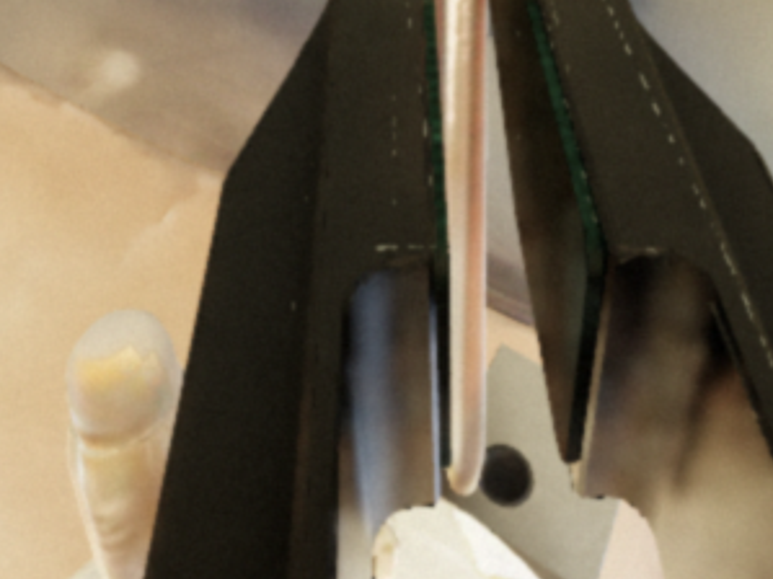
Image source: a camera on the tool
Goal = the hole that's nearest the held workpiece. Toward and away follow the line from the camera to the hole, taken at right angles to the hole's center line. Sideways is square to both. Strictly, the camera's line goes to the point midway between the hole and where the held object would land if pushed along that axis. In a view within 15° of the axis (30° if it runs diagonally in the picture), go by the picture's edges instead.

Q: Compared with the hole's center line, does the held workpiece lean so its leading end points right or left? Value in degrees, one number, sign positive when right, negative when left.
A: 11

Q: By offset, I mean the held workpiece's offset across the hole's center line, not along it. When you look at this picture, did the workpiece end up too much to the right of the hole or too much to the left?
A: left

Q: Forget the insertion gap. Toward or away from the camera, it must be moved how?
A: Away from the camera

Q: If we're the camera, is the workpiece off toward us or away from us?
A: toward us

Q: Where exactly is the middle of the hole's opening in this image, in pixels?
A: [504, 474]

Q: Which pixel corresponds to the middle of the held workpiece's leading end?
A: [464, 479]

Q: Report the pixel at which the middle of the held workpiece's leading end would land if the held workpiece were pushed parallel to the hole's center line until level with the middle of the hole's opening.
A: [461, 488]

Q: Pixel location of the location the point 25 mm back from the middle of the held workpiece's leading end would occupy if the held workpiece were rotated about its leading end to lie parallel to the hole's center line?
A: [495, 384]
